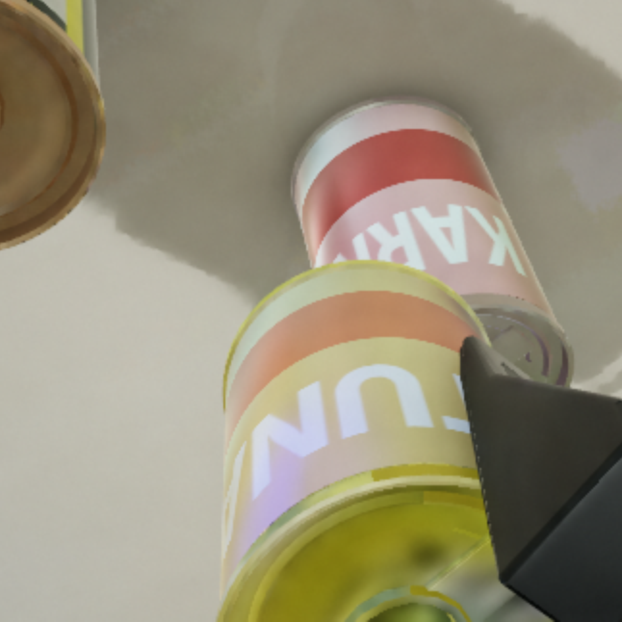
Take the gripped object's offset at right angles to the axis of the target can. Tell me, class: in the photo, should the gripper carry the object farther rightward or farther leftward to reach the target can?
It should carry it farther rightward.
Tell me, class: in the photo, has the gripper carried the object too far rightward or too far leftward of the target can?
It has carried it too far leftward.
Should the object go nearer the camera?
No
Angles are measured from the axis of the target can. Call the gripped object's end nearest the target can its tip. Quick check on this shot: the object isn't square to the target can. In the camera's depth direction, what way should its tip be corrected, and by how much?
Toward the camera, 21°
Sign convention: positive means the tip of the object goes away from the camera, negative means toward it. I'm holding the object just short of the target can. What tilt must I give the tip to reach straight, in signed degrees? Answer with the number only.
-21
